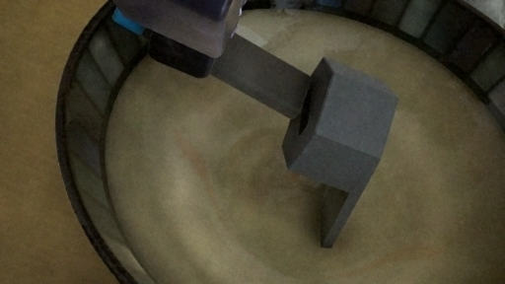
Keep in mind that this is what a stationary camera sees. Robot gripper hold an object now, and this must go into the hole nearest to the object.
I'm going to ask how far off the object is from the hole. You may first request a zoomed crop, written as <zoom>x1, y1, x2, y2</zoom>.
<zoom>160, 40, 340, 220</zoom>
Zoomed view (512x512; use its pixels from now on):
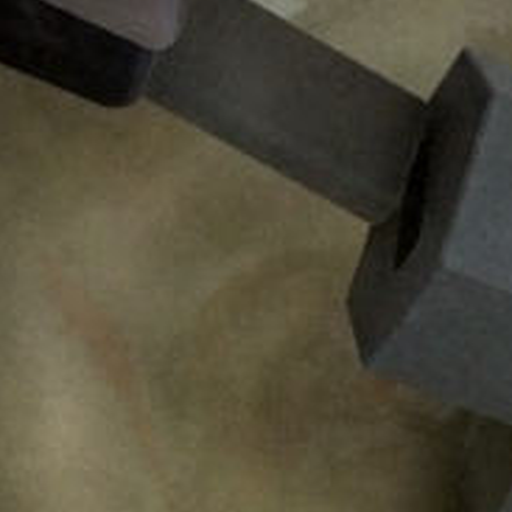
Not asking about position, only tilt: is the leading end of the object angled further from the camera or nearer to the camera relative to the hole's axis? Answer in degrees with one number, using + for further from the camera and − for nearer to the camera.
+1
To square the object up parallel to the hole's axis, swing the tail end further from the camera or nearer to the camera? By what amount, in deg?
further, 1°
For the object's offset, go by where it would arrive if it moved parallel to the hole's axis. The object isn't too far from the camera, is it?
Yes, it is.
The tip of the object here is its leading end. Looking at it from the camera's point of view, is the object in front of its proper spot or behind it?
behind
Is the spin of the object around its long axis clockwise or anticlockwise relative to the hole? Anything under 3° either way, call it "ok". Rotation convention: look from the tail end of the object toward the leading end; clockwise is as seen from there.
clockwise
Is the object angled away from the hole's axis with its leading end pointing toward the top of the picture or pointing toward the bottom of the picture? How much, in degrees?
down, 8°
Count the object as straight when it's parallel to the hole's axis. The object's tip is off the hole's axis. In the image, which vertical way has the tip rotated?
Down
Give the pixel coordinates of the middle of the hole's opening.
(413,203)
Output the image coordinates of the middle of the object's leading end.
(405,166)
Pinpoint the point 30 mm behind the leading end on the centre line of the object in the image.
(201,49)
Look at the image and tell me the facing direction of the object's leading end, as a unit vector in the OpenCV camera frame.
[0.86, 0.47, 0.20]
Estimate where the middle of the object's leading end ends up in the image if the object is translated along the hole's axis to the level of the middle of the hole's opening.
(418,171)
